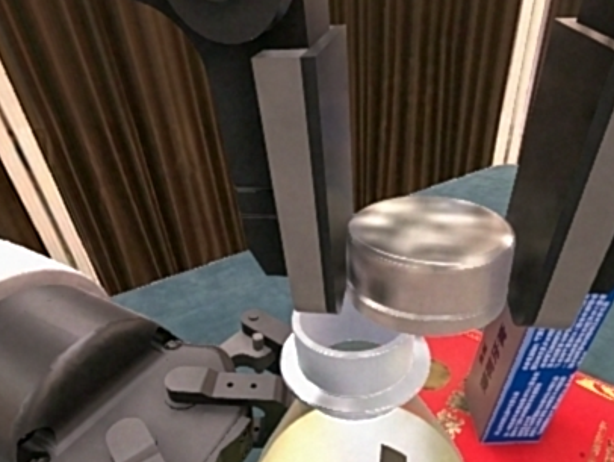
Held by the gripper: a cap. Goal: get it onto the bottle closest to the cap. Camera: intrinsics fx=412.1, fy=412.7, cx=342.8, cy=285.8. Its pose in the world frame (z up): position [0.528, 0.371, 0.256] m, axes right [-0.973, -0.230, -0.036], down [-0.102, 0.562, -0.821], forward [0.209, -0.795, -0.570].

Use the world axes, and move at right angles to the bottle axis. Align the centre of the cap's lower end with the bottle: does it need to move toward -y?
yes
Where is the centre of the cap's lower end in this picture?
(423, 287)
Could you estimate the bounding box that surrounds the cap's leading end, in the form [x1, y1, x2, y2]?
[346, 250, 505, 337]
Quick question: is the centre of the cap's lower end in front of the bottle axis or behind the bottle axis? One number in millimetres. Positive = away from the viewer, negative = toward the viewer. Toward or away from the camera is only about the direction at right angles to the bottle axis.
-2.7
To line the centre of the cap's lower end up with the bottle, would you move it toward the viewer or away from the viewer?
away
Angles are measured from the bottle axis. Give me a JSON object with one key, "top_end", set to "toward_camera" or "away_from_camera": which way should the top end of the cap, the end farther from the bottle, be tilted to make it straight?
{"top_end": "toward_camera"}
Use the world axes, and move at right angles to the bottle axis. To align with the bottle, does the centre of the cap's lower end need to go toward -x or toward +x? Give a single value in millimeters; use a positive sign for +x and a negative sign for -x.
13.3
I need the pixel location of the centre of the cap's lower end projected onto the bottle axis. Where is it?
(352, 276)
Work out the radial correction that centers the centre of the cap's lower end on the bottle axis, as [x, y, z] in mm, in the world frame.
[13.3, -1.0, 0.0]
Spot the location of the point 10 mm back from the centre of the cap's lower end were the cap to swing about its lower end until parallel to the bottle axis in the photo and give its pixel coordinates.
(427, 237)
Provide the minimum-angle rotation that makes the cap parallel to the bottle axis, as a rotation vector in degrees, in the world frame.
[-2, 0, 0]
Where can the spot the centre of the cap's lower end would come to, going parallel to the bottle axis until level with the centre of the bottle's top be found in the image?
(420, 324)
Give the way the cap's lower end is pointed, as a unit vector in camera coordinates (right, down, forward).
[0.03, 0.84, 0.54]
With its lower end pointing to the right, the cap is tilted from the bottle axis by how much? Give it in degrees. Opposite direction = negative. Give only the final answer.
0
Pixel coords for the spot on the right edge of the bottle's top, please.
(416, 315)
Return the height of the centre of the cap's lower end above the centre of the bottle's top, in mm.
8.7
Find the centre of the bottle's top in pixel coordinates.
(353, 313)
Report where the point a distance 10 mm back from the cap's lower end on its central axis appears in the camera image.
(427, 236)
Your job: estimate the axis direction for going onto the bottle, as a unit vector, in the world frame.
[0.00, 0.00, -1.00]
